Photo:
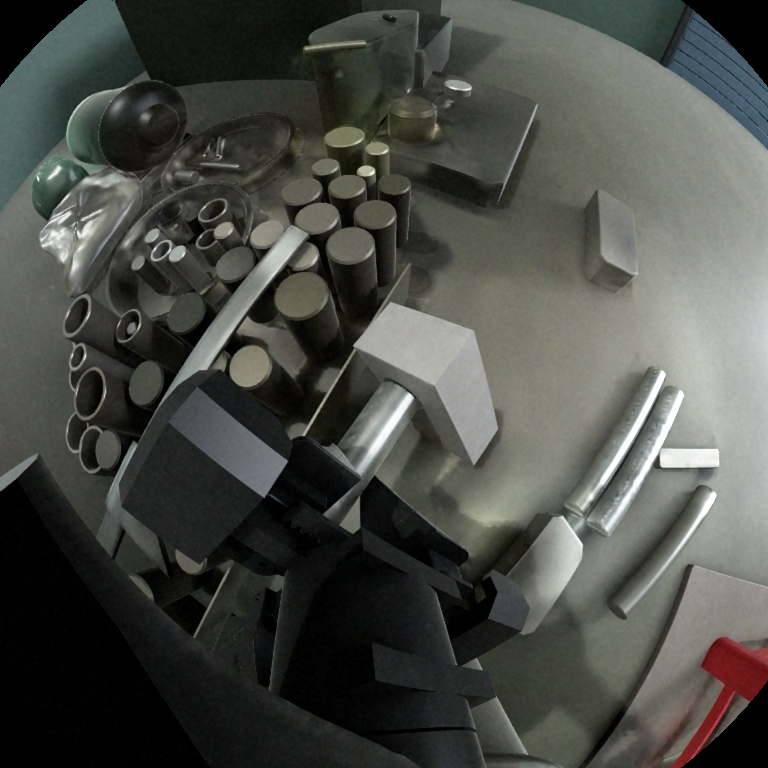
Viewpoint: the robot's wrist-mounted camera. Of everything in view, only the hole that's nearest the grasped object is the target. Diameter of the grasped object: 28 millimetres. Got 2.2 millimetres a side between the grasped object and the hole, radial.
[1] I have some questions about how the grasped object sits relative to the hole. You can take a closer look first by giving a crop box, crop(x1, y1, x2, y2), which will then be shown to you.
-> crop(310, 340, 440, 470)
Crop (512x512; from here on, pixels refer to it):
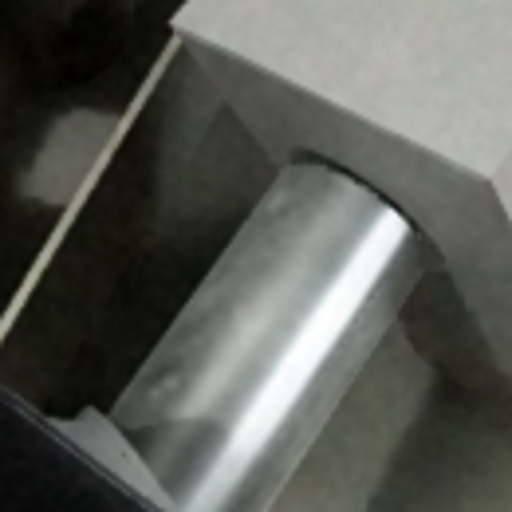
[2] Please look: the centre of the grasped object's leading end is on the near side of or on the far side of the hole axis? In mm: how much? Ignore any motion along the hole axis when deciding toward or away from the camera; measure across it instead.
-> Unclear from this view: somewhere between 6 mm to the near side and 7 mm to the far side. A closer look or another angle would help.
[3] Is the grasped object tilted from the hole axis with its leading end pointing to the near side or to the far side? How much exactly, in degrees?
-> Far side, 8 deg
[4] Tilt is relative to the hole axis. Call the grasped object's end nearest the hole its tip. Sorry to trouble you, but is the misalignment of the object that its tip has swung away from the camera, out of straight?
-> Yes
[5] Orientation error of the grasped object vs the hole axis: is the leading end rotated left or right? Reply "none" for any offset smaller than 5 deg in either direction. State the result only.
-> none
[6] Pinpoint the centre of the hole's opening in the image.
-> (366, 210)
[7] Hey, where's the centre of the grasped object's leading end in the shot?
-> (357, 215)
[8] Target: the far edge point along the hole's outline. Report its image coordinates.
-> (353, 226)
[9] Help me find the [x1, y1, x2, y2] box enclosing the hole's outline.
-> [288, 146, 446, 270]
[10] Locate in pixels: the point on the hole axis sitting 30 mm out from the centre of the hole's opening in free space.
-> (255, 353)
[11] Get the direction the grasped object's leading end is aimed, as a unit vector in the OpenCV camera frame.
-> [0.54, -0.76, 0.35]
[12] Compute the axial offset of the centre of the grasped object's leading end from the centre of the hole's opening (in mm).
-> 2 mm
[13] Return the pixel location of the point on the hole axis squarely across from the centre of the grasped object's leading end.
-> (357, 221)
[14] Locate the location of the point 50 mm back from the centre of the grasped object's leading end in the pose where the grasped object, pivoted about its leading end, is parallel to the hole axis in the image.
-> (166, 460)
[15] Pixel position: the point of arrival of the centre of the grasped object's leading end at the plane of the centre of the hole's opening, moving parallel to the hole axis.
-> (365, 203)
